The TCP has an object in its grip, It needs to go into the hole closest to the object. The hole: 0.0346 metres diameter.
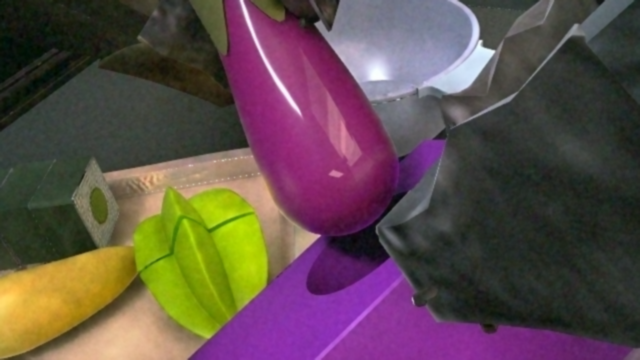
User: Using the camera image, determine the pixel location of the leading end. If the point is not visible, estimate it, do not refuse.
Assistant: (362, 228)

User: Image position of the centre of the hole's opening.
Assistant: (364, 240)

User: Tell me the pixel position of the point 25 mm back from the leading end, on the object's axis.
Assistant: (313, 133)

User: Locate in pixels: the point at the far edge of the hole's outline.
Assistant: (349, 222)

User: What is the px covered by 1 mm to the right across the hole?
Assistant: 4.3

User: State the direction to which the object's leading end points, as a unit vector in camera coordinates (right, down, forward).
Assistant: [0.46, 0.89, -0.03]

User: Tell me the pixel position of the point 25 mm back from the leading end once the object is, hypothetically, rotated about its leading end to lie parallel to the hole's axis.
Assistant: (294, 147)

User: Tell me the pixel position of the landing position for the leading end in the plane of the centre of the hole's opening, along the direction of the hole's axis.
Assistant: (367, 235)

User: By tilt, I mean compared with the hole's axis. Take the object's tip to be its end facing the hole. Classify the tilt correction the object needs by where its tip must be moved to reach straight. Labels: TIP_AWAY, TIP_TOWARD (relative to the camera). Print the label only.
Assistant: TIP_AWAY

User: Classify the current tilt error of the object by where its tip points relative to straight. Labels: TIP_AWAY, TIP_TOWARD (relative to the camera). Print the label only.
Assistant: TIP_TOWARD

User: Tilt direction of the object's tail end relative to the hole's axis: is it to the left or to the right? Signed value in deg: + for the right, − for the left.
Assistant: 13

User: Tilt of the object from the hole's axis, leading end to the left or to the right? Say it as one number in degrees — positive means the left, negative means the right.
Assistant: 13

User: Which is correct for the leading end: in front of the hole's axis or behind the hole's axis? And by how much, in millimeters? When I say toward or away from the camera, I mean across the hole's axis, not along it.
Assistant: 1.3 mm behind

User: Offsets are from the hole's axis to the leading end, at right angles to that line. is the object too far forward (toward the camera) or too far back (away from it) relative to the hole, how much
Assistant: too far back, 1.3 mm
